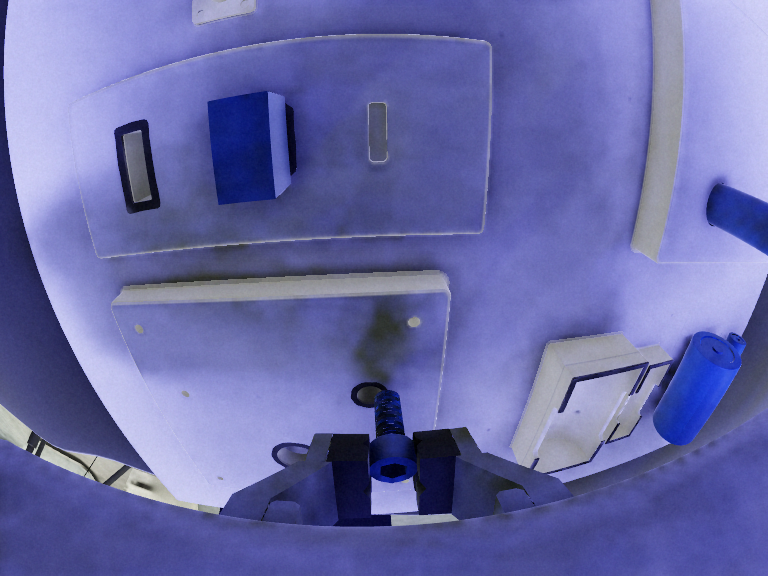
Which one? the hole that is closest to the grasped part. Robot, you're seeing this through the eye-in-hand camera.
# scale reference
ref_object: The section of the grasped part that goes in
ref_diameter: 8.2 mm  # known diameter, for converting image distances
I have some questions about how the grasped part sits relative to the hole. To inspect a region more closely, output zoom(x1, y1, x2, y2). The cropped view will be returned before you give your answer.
zoom(280, 350, 440, 510)
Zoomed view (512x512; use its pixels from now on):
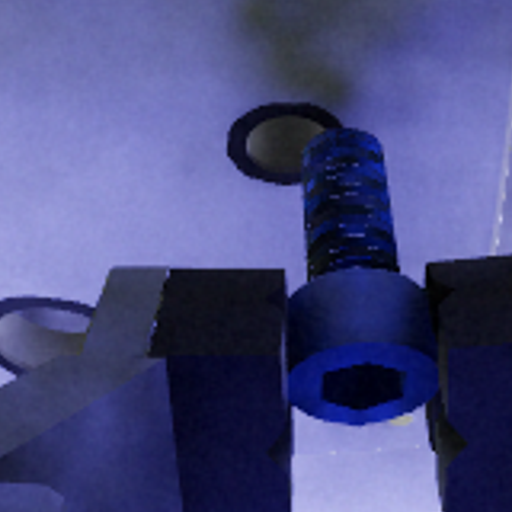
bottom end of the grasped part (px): [341, 153]
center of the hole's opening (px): [288, 145]
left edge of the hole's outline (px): [245, 148]
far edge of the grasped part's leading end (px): [343, 182]
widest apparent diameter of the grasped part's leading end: 84 px
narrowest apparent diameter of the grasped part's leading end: 58 px
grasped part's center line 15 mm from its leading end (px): [351, 268]
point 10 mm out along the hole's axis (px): [291, 217]
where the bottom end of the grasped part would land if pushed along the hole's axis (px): [338, 119]
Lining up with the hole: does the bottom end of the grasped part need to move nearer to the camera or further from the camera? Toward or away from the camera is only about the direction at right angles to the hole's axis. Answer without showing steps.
further
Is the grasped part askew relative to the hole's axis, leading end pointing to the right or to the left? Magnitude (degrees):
1 degree right
